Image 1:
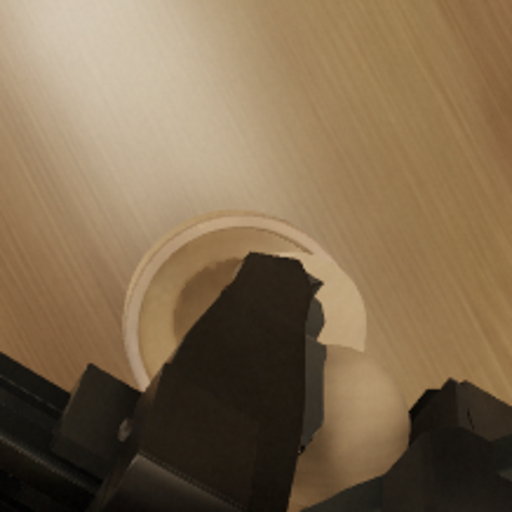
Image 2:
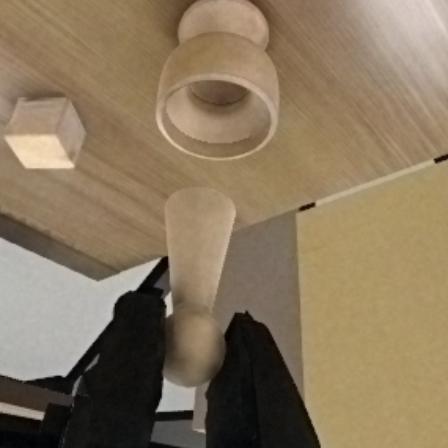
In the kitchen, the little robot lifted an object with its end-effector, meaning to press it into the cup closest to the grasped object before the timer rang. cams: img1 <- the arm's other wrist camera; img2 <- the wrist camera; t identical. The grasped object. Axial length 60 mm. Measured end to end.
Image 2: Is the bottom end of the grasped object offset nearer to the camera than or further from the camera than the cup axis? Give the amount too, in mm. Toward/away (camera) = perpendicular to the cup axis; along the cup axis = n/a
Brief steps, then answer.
Leading end at (200, 210), cup at (215, 122)
Gap along the axis ≈ 36.6 mm
Pushed straight in, it lands at (208, 133)
Its miss has a component of 12.4 px further from the camera
Scale that way ≈ 1.75 px/mm
Offset = 12.4 / 1.75 = 7.1 mm
Answer: Further, 7.1 mm
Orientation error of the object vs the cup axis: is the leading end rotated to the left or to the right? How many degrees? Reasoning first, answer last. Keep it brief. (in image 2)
Leading end at (200, 210)
50 mm back along its center line: (188, 348)
If it were straight, that would be at (184, 357)
The difference has a component of 3.7 px to the right
At about 3.58 px/mm, that's 3.7 / 3.58 = 1.0 mm
Its back end leans asin(1.0 / 50) = 1° that way, so its leading end points to the left
Answer: Left, 1°
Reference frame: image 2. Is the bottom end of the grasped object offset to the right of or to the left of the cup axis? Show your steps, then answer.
Leading end at (200, 210), cup at (215, 122)
Gap along the axis ≈ 36.6 mm
Pushed straight in, it lands at (208, 133)
Its miss has a component of 6.4 px to the left
Scale that way ≈ 2.53 px/mm
Offset = 6.4 / 2.53 = 2.5 mm
Answer: Left
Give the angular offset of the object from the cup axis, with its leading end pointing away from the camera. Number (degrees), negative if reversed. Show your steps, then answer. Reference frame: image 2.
If it were straight, the object would be seen about 57° from end-on
It's seen about 49° from end-on
Its back end leans 57 - 49 = 8° nearer to the camera, so its leading end points further from the camera
Answer: 8
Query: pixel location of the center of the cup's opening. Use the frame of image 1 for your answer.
(243, 332)
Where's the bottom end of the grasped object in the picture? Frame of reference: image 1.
(291, 324)
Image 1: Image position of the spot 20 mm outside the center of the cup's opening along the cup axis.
(254, 346)
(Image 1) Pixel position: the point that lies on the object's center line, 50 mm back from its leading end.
(327, 427)
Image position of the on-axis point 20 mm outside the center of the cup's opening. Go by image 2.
(212, 161)
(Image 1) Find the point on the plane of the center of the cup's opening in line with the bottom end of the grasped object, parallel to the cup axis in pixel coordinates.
(265, 302)
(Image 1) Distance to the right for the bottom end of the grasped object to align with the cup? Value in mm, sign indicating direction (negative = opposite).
-4.5
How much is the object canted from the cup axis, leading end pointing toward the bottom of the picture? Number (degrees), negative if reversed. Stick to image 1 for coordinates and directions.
-7
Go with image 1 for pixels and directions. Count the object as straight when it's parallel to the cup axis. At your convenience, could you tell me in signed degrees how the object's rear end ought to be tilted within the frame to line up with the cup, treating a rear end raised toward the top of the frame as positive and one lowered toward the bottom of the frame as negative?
+7°
